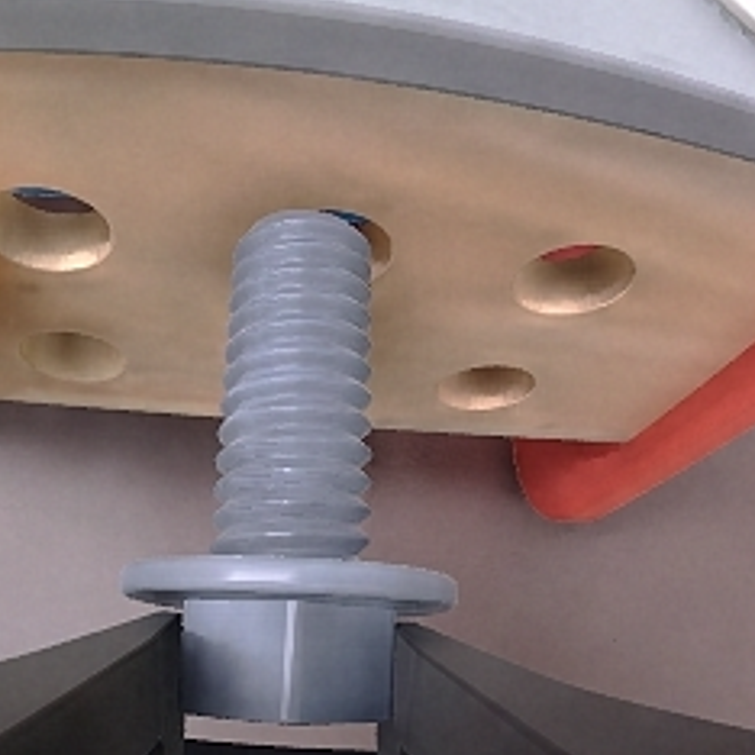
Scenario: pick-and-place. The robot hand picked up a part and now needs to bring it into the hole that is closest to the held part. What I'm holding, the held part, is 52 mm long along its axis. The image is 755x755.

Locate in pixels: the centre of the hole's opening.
x=322, y=253
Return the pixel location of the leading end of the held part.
x=307, y=239
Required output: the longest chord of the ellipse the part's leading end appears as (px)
124 px
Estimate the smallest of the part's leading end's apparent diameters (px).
65 px
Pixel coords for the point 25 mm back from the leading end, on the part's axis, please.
x=298, y=447
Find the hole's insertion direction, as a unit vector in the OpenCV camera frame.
[0.02, -0.89, 0.45]
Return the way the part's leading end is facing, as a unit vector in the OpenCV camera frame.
[0.04, -0.93, 0.37]
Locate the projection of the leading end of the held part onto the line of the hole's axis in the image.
x=323, y=269
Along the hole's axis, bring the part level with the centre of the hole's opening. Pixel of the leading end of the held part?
x=307, y=222
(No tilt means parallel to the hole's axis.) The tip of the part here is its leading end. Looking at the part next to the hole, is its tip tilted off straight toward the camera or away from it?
Its tip is tilted off toward the camera.
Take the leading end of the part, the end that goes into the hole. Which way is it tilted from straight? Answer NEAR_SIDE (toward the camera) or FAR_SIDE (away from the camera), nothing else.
NEAR_SIDE
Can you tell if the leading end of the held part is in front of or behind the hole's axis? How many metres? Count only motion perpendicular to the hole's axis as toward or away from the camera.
in front, 0.0062 m
